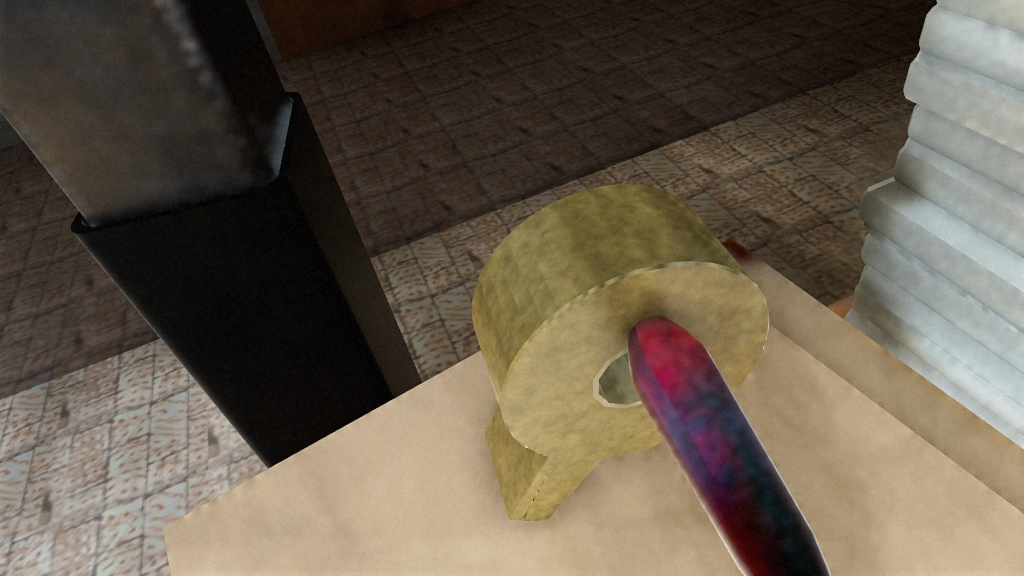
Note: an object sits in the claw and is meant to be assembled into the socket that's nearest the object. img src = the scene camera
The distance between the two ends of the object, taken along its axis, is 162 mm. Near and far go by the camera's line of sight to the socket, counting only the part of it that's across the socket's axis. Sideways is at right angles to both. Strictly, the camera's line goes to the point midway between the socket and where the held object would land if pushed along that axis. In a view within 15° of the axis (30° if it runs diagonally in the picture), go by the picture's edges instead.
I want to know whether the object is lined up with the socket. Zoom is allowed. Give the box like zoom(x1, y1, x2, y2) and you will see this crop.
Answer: zoom(460, 36, 1000, 576)
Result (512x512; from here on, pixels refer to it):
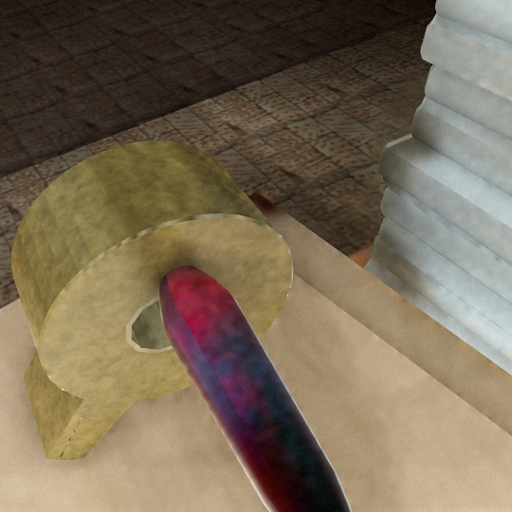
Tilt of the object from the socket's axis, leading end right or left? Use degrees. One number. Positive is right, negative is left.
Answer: 1
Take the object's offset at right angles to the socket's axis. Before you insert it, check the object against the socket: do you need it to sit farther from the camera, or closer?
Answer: Farther
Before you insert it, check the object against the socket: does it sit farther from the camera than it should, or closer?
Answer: Closer
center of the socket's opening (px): x=169, y=322
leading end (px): x=179, y=280
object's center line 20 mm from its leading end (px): x=219, y=350
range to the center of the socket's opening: 15.2 cm
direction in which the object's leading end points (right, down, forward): [-0.26, -0.65, 0.71]
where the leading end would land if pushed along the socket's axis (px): x=177, y=277
